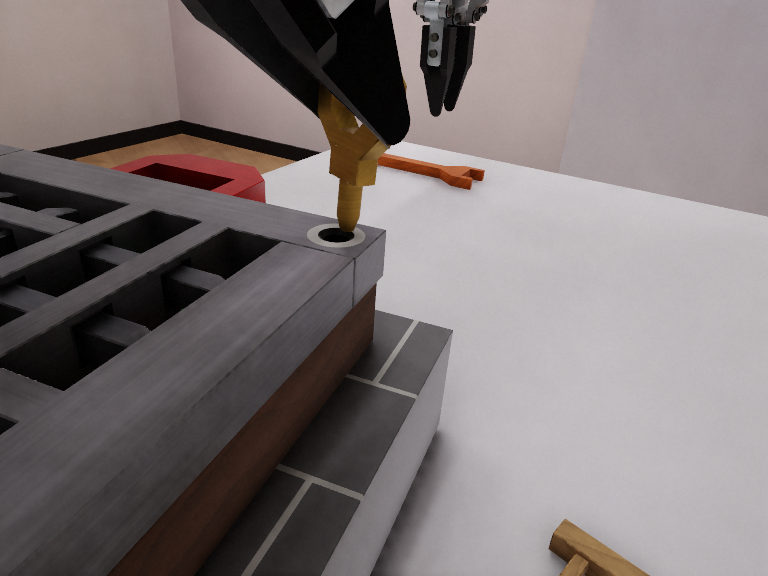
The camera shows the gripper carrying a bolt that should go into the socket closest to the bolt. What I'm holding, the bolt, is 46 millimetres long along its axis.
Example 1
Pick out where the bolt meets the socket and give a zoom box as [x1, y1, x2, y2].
[250, 110, 420, 280]
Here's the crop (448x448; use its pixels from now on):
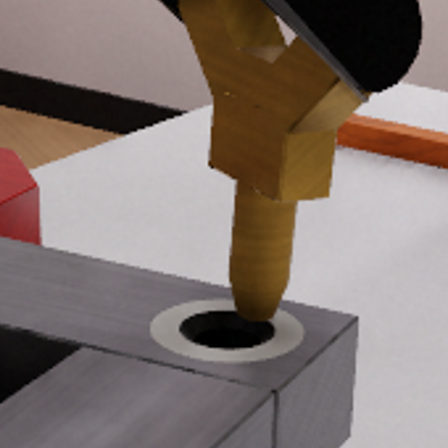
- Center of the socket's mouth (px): [227, 329]
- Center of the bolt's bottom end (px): [255, 315]
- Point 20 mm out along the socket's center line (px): [232, 127]
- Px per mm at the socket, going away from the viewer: 4.2
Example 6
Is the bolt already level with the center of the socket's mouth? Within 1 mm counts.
Yes
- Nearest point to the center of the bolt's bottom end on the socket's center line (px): [227, 322]
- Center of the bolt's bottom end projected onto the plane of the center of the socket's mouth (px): [254, 322]
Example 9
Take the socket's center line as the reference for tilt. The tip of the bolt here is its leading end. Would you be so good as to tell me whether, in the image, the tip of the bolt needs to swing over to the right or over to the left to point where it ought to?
It needs to swing 3.2° over to the right.
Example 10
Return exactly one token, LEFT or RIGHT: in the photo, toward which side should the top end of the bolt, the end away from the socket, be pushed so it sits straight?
LEFT
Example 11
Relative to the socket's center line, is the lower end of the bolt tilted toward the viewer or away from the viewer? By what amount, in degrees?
1.8° toward
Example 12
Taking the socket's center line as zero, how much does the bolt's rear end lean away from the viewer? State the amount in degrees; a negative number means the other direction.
1.8
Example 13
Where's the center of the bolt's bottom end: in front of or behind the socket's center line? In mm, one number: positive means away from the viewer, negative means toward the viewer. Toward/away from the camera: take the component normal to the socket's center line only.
2
